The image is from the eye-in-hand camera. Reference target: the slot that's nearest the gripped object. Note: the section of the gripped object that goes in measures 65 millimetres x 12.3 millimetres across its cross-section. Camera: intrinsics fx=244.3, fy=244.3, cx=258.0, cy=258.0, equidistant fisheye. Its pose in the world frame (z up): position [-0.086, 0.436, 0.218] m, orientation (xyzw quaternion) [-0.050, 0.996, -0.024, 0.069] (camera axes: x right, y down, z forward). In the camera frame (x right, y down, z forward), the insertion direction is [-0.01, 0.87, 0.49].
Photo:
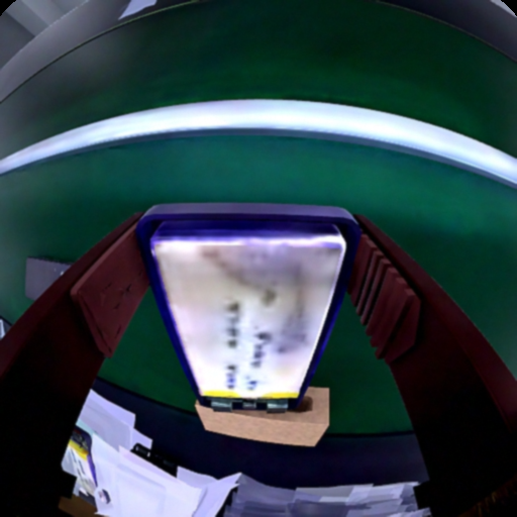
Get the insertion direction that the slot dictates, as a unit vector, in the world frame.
[0.00, 0.85, -0.53]
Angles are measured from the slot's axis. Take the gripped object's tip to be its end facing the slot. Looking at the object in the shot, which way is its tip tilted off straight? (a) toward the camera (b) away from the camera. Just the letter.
b
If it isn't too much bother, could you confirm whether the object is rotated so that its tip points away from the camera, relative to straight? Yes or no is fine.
Yes
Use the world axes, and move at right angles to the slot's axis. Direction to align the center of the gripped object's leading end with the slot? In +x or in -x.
-x
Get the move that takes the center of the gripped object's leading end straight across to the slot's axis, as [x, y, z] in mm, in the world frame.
[-9.7, -4.1, -6.6]
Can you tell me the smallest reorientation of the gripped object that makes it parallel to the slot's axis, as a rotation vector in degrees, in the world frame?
[6, 1, 1]
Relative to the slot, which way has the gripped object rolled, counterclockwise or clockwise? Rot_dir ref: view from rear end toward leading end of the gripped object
Counterclockwise
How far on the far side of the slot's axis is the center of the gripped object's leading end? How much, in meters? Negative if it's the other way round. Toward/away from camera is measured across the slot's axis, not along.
-0.0063
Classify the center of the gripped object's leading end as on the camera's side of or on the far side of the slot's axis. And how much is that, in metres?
Camera's side, 0.0063 m
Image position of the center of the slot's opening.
[265, 399]
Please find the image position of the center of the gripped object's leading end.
[249, 405]
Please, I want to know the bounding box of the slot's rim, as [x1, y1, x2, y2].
[217, 384, 312, 412]
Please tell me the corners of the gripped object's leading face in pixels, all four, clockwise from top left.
[207, 396], [291, 397], [292, 412], [205, 410]
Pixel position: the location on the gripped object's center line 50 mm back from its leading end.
[248, 373]
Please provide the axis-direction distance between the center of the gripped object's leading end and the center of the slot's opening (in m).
0.0023 m
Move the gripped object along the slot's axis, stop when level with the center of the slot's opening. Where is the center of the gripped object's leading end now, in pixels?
[249, 407]
